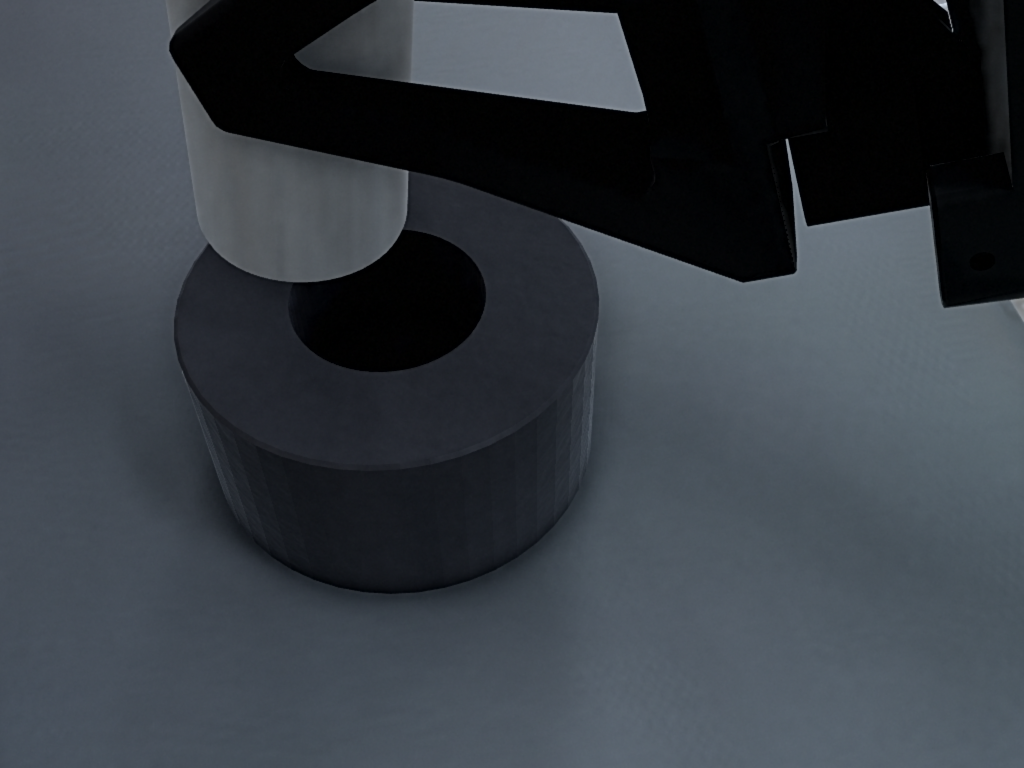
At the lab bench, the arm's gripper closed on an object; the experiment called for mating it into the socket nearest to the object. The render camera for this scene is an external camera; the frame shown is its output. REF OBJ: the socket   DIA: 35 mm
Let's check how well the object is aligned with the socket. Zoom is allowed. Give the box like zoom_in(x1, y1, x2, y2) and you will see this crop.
zoom_in(0, 0, 580, 580)
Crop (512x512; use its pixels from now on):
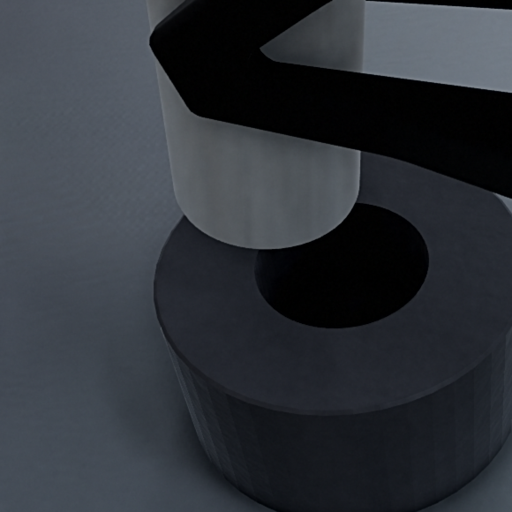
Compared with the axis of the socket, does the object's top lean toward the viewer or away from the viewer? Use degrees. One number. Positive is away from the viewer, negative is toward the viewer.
-1.3
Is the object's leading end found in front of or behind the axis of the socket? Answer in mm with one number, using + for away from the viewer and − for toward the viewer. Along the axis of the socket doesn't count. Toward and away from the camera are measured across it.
3.4
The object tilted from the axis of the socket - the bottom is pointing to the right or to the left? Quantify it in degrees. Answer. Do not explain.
5.8 degrees left
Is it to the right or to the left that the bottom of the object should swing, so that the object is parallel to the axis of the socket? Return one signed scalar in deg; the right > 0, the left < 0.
5.8
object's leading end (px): (268, 187)
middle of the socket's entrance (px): (341, 262)
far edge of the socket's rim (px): (330, 203)
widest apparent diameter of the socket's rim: 175 px
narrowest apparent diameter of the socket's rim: 124 px
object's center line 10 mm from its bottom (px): (265, 146)
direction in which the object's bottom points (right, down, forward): [-0.09, 0.64, 0.76]
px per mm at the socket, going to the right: 5.0
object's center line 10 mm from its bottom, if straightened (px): (259, 145)
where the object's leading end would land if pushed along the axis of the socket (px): (281, 259)
